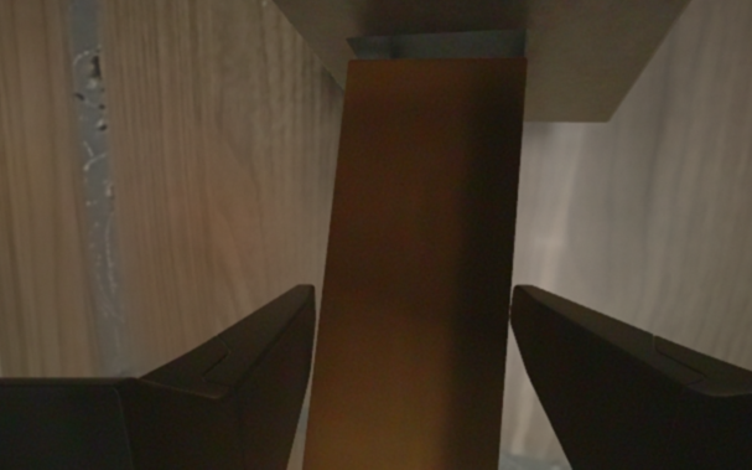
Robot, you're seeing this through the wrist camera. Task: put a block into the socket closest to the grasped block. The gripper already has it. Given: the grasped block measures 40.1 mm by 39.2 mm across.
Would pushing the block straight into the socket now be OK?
No. Turn the block 2° counterclockwise, as seen from its rear end. Then slide it straight in.
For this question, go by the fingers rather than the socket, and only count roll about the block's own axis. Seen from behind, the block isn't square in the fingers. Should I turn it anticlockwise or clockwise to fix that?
clockwise
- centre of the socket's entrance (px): [442, 74]
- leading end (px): [441, 92]
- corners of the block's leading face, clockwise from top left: [347, 58], [528, 55], [514, 118], [383, 116]
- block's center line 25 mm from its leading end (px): [432, 184]
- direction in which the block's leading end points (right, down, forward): [0.10, -0.99, 0.10]
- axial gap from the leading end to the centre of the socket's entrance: 4.8 mm
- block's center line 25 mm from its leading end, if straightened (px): [432, 184]
